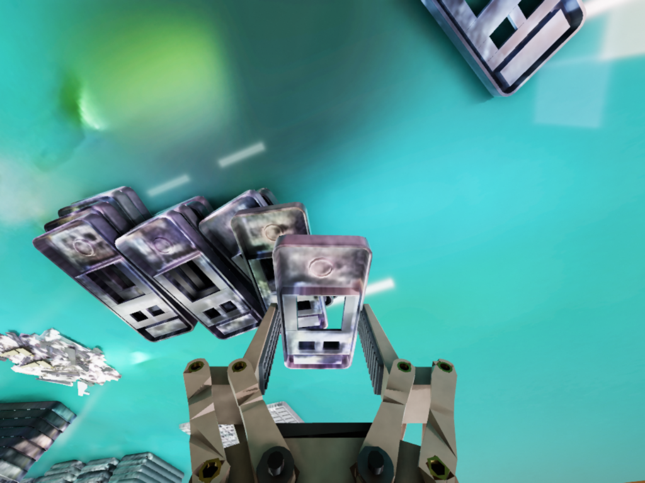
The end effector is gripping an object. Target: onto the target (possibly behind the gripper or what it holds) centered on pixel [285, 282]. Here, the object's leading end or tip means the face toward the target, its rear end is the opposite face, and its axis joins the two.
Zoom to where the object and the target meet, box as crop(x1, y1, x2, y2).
crop(180, 110, 460, 390)
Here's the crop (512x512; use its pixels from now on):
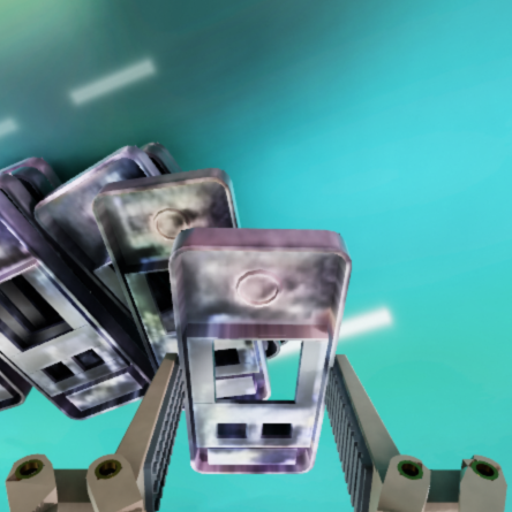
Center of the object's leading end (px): (255, 361)
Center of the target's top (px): (193, 314)
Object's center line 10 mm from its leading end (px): (256, 381)
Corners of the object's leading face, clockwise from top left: (173, 224), (347, 227), (309, 449), (195, 449)
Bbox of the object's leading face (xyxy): [173, 224, 347, 449]
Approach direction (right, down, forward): [-0.01, -0.51, 0.86]
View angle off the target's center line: 41°
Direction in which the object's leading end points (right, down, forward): [-0.02, -0.57, 0.82]
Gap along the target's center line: 28.6 mm
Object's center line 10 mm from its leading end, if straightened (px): (255, 380)
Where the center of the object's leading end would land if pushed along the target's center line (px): (255, 314)
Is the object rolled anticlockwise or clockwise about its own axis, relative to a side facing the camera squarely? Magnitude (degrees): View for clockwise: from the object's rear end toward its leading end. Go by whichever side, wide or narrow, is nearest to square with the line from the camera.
2° clockwise
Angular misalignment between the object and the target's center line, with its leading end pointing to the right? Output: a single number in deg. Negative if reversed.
-1
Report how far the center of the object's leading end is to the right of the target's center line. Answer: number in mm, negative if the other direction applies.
28.4
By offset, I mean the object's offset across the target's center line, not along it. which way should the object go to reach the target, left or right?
left
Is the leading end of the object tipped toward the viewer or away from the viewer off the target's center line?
Toward
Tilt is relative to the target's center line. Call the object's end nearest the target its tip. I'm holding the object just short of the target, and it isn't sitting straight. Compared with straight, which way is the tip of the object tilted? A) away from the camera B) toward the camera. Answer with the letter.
B
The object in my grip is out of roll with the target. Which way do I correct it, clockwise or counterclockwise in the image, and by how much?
Counterclockwise, by 10°.
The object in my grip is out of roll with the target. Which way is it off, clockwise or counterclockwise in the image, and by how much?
Clockwise, by 10°.
